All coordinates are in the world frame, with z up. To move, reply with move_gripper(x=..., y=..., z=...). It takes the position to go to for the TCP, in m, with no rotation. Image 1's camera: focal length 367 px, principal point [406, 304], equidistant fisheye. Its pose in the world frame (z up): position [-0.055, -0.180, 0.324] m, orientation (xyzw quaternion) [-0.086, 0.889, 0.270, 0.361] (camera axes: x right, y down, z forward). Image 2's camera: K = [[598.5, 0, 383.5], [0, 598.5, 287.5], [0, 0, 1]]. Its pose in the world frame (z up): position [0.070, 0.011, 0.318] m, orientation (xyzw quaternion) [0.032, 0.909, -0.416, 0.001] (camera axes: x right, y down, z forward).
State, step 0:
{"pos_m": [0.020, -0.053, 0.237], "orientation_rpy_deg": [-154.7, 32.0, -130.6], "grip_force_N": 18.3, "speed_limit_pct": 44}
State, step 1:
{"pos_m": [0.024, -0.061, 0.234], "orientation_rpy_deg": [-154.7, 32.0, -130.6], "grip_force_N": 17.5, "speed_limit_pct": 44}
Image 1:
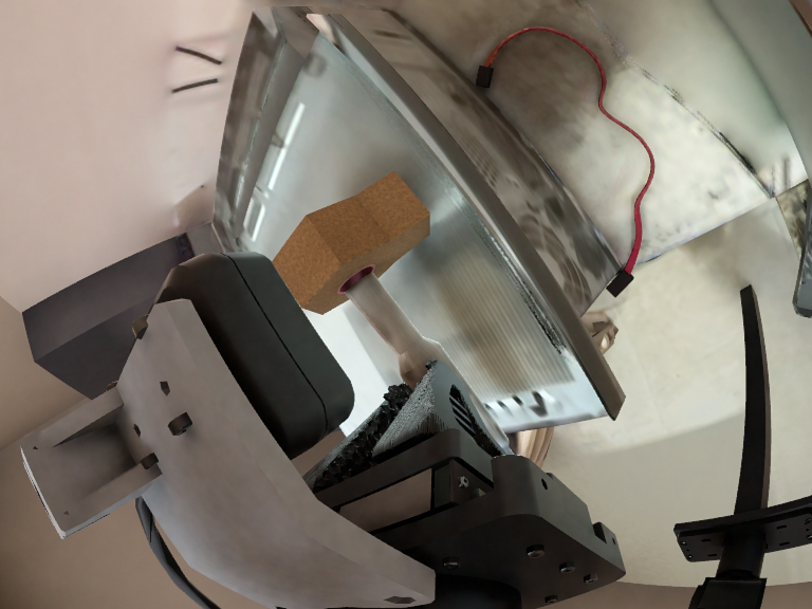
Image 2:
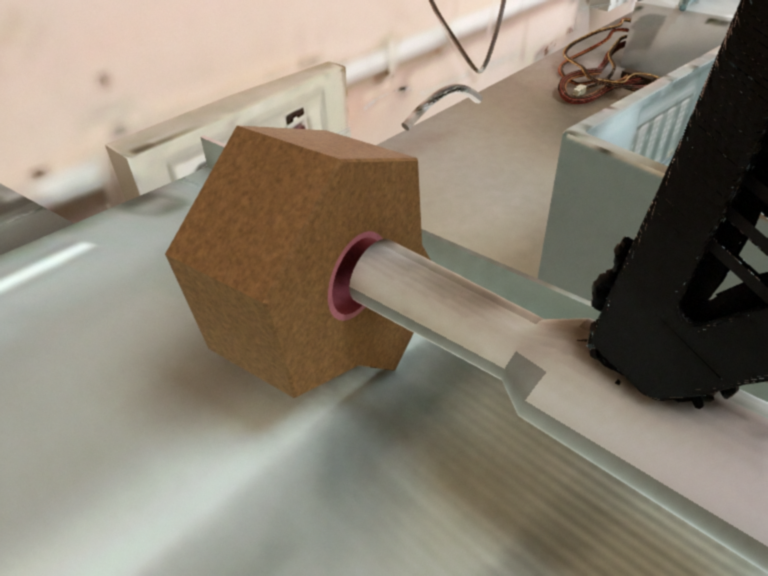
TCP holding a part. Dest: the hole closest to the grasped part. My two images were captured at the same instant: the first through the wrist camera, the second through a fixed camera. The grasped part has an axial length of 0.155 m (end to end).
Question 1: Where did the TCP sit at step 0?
[0.020, -0.053, 0.237]

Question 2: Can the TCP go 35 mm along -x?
move_gripper(x=-0.011, y=-0.061, z=0.234)
